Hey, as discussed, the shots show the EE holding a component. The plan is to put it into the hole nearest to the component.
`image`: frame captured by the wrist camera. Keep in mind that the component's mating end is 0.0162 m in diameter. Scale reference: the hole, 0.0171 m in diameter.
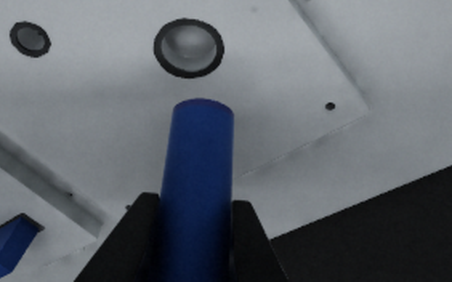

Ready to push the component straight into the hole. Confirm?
No. Tilt the component's rear end 19 degrees to the near side, pivoting on its leading end. Move the component 6 mm left and 3 mm to the near side. Then push it straight in.
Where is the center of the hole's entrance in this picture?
[188, 49]
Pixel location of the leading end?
[203, 113]
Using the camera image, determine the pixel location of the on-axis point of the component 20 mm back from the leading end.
[196, 191]
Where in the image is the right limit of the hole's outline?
[216, 52]
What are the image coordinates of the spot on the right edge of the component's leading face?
[234, 117]
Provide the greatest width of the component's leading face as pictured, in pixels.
62
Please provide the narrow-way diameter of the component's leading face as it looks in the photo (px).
31
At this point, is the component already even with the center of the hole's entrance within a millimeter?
No
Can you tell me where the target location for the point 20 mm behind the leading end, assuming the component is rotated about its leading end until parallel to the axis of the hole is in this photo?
[198, 175]
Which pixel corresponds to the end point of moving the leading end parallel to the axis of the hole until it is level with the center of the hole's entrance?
[207, 58]
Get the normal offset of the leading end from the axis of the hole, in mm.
7
